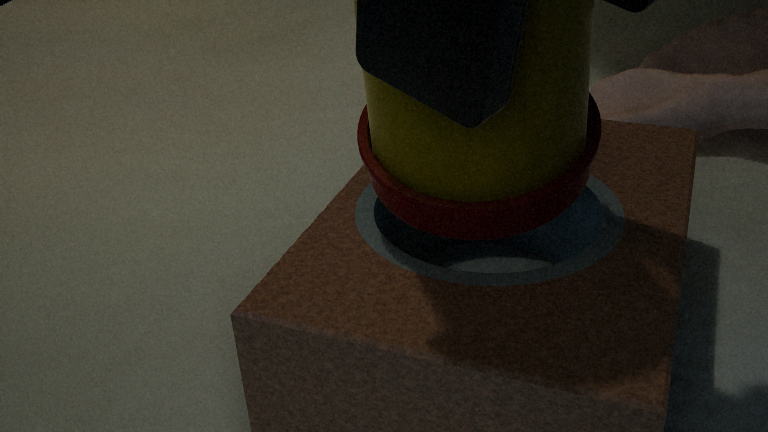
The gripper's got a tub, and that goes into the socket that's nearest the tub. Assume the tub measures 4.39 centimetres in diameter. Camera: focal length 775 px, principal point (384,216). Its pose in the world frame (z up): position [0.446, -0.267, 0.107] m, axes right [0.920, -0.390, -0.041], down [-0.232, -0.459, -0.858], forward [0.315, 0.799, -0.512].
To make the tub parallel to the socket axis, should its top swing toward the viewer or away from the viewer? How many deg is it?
away, 17 deg

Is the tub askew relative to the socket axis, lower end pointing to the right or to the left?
right

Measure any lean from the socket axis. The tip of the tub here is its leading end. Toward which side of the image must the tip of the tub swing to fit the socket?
Left

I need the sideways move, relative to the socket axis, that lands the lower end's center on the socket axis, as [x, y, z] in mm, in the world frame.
[1.6, -1.3, 0.0]

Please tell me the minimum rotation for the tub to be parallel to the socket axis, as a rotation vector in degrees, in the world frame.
[-13, 10, 0]

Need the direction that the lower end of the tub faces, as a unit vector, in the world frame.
[0.18, 0.23, -0.96]

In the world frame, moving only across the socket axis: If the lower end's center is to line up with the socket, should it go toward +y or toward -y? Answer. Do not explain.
-y

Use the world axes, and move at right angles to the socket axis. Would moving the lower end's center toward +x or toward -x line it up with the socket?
+x
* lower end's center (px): (478,159)
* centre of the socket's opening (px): (487,207)
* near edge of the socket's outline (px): (486,273)
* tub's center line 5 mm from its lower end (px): (477,139)
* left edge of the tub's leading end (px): (369,160)
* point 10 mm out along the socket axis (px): (488,162)
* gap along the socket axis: 10.4 mm
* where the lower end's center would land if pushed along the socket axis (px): (476,206)
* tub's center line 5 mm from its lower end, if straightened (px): (478,135)
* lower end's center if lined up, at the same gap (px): (488,160)
